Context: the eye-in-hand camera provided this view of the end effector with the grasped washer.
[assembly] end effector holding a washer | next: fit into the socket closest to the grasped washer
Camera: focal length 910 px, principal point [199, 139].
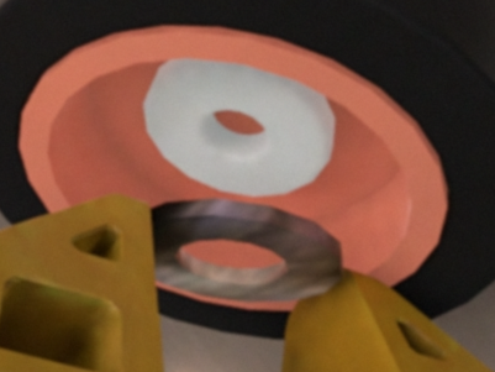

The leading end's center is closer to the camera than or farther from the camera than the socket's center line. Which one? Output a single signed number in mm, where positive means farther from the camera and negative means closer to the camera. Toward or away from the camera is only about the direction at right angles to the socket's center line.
4.3
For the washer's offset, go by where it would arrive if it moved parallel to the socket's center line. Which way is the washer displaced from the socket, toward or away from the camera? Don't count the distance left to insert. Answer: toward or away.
away
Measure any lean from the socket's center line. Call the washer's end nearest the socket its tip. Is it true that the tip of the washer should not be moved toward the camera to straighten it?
Yes
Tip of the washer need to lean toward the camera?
No
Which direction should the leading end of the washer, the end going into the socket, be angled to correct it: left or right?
right
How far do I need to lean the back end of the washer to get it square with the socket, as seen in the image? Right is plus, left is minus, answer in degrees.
-9.5°
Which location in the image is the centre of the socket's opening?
[219, 191]
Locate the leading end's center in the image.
[233, 247]
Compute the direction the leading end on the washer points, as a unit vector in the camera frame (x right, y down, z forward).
[0.13, -0.86, 0.49]
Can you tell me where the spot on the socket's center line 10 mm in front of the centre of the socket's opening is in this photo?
[197, 259]
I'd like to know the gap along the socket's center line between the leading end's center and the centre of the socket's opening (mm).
4.1
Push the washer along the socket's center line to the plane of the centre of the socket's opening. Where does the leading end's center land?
[241, 220]
